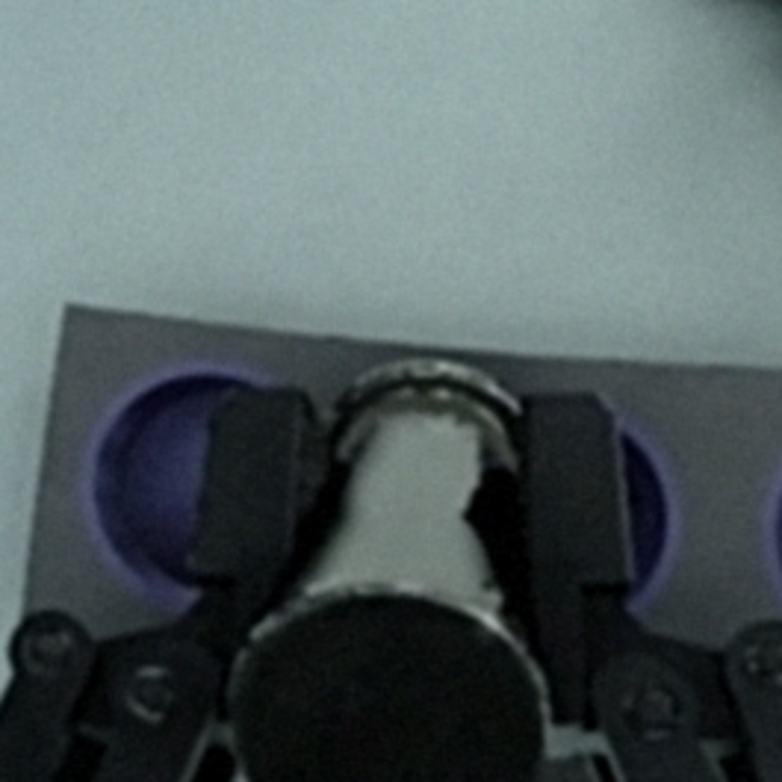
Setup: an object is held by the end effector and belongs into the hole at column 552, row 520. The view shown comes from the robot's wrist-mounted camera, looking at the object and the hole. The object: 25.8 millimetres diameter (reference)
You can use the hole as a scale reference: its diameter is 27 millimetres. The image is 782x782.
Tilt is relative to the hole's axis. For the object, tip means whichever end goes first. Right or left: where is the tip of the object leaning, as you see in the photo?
right

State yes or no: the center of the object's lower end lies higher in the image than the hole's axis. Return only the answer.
Yes

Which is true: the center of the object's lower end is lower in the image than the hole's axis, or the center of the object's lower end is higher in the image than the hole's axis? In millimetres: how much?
Higher, 6 mm
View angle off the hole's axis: 7°
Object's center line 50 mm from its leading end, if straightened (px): (441, 428)

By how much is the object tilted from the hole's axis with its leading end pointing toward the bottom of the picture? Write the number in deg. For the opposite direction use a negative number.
-18

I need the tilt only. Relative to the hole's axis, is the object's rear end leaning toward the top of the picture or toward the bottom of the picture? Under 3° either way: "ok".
Down
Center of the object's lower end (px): (427, 471)
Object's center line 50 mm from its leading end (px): (400, 642)
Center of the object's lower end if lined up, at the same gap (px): (559, 519)
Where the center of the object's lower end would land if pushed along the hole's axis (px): (426, 474)

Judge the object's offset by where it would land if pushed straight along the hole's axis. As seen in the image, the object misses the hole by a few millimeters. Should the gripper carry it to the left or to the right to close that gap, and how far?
To the right, 15 mm
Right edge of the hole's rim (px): (667, 517)
